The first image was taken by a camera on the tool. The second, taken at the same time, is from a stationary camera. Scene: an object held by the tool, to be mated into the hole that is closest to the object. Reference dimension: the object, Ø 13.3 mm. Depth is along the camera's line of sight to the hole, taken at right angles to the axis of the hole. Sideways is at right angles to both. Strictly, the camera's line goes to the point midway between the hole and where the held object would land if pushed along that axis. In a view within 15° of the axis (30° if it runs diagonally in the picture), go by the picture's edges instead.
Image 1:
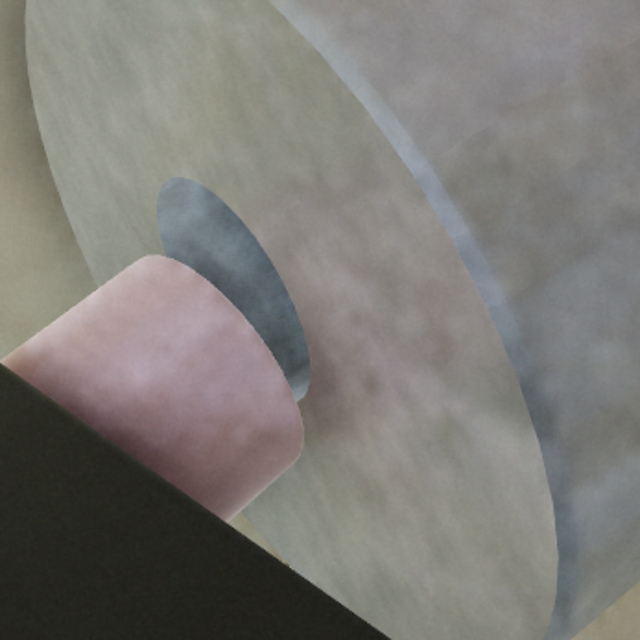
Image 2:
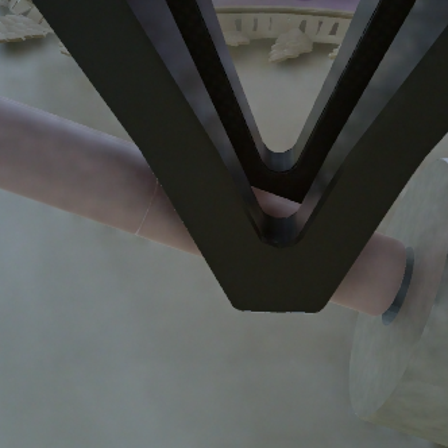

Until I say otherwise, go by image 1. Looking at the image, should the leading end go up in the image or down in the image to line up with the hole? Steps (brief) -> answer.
Leading end at (220, 353), hole at (228, 289)
Gap along the axis ≈ 2.5 mm
Pushed straight in, it lands at (255, 331)
Its miss has a component of 50.2 px down in the image
Scale that way ≈ 18.62 px/mm
Offset = 50.2 / 18.62 = 2.7 mm
=> Up
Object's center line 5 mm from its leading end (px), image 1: (150, 409)
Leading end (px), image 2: (388, 279)
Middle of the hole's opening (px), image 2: (397, 285)
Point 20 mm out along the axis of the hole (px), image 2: (285, 248)
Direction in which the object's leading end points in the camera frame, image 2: [0.92, 0.33, 0.21]
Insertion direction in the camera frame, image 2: [0.94, 0.31, 0.10]
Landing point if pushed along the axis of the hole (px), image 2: (402, 283)
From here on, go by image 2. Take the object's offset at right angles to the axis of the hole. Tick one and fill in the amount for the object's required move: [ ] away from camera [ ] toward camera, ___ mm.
Away from camera, 2.6 mm
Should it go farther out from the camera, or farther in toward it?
Farther out from the camera, 2.6 mm.
